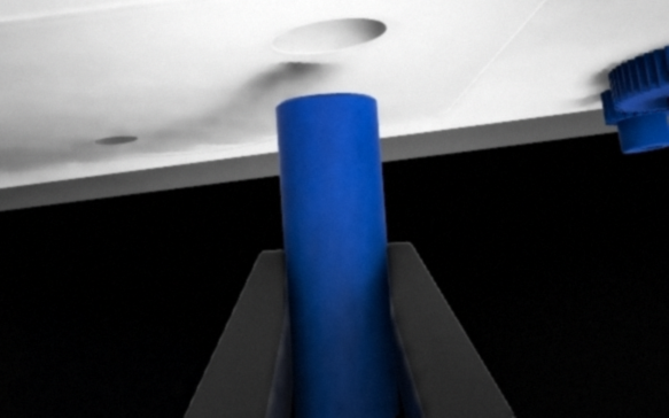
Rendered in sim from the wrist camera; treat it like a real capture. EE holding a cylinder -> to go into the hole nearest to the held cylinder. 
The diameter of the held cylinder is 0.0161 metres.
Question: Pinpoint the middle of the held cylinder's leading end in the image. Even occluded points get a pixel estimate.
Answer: (325, 102)
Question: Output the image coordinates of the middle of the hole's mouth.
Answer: (329, 37)
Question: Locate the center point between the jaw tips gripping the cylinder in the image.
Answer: (346, 253)
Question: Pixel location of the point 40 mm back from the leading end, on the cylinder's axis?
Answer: (343, 355)
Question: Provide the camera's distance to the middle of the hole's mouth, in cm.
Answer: 13.1 cm
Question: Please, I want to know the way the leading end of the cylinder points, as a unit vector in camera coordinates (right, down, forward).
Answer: [-0.06, -1.00, 0.07]
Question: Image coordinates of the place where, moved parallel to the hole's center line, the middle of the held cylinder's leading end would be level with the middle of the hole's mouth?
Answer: (319, 58)
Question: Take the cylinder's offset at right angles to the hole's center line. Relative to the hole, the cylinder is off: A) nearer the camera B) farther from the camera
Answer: B
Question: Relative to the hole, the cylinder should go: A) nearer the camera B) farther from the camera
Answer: A
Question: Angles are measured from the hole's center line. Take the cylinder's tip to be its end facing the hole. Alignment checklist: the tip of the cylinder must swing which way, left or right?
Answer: left
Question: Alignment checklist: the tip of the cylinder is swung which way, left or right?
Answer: right
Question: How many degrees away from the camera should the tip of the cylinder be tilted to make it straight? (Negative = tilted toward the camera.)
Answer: 2°
